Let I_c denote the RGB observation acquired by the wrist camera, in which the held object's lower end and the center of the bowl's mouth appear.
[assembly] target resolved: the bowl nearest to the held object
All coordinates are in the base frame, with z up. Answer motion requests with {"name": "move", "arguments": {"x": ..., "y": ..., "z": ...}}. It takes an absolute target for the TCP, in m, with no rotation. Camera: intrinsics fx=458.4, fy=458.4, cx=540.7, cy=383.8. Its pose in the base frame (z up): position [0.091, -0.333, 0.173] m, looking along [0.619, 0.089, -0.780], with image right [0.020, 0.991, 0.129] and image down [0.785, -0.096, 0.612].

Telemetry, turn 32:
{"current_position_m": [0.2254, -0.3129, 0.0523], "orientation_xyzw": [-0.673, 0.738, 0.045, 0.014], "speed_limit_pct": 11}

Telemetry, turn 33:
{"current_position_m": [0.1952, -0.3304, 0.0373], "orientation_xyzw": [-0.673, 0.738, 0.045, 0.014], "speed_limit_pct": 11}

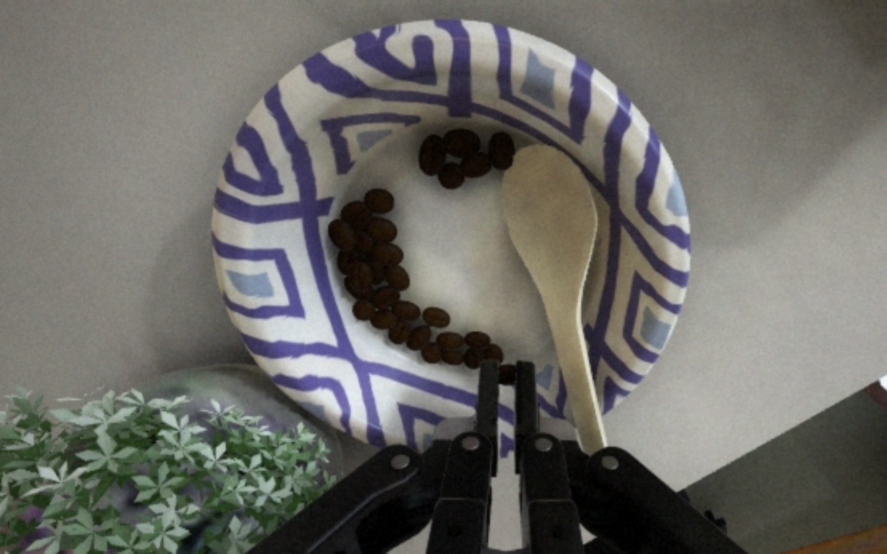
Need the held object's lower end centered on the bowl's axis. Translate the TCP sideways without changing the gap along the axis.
{"name": "move", "arguments": {"x": 0.1688, "y": -0.3409, "z": 0.0373}}

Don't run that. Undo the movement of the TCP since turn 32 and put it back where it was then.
{"name": "move", "arguments": {"x": 0.2254, "y": -0.3129, "z": 0.0523}}
